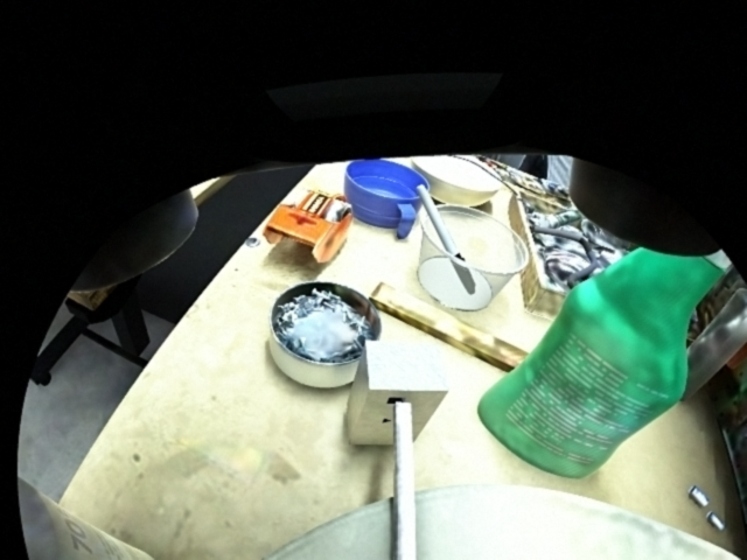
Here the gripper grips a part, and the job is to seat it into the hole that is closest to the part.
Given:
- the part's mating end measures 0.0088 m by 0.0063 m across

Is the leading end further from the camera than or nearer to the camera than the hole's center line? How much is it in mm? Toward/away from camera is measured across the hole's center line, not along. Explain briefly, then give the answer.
Leading end at (402, 404), hole at (396, 400)
Gap along the axis ≈ 7.1 mm
Pushed straight in, it lands at (400, 393)
Its miss has a component of 6.3 px nearer to the camera
Scale that way ≈ 0.87 px/mm
Offset = 6.3 / 0.87 = 7.2 mm
So: Nearer, 7.2 mm
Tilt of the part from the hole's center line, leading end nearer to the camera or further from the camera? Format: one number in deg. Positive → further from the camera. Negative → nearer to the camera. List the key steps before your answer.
If it were straight, the part would be seen about 61° from end-on
It's seen about 61° from end-on
Its back end leans 61 - 61 = 0°
So: 0
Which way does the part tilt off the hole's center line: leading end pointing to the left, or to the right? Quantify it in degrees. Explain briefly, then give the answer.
Leading end at (402, 404)
50 mm back along its center line: (403, 493)
If it were straight, that would be at (414, 492)
The difference has a component of 10.4 px to the left
At about 2.11 px/mm, that's 10.4 / 2.11 = 4.9 mm
Its back end leans asin(4.9 / 50) = 6° that way, so its leading end points to the right
So: Right, 6°
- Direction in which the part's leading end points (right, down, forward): [0.02, -0.67, 0.74]
